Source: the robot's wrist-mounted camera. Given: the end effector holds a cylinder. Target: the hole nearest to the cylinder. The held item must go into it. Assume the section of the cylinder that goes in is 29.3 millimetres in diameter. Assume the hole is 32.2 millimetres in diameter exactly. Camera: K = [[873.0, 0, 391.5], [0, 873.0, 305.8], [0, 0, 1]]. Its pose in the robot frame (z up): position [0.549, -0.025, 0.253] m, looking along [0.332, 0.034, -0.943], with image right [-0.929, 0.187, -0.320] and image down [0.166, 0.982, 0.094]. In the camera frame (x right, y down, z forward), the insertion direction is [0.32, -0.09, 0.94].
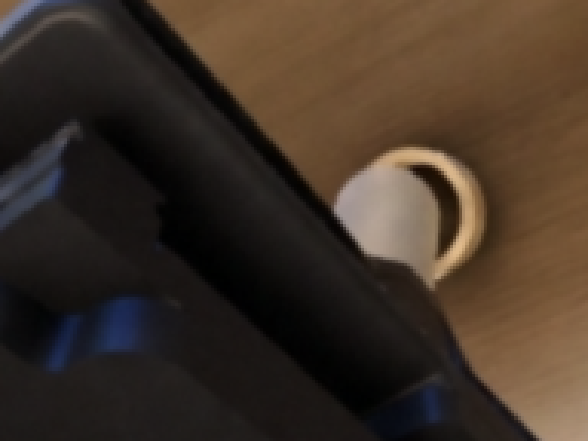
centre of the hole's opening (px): (409, 215)
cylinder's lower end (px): (387, 215)
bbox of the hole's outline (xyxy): [360, 161, 461, 268]
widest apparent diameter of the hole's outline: 108 px
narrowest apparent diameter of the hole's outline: 100 px
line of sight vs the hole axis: 18 degrees
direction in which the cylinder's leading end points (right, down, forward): [0.07, -0.47, 0.88]
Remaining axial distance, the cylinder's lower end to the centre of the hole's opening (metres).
Can't tell exactly from this far: probably 0.0100 to 0.0380 m. A closer look would help.
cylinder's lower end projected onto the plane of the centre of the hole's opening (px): (410, 215)
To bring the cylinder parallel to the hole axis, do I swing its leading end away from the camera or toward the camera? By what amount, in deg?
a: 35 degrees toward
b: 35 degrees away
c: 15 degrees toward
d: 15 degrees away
c
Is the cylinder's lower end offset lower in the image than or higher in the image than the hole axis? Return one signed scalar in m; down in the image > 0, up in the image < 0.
0.0001
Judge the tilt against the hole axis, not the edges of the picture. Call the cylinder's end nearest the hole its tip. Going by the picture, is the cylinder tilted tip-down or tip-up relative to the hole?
tip-up
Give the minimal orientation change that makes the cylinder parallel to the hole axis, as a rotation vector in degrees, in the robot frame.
[25, 9, 0]
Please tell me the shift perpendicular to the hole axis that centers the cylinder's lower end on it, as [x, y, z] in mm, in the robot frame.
[0.1, -0.1, 0.0]
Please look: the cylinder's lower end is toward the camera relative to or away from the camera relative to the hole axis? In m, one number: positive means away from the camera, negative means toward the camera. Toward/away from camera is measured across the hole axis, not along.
-0.0001
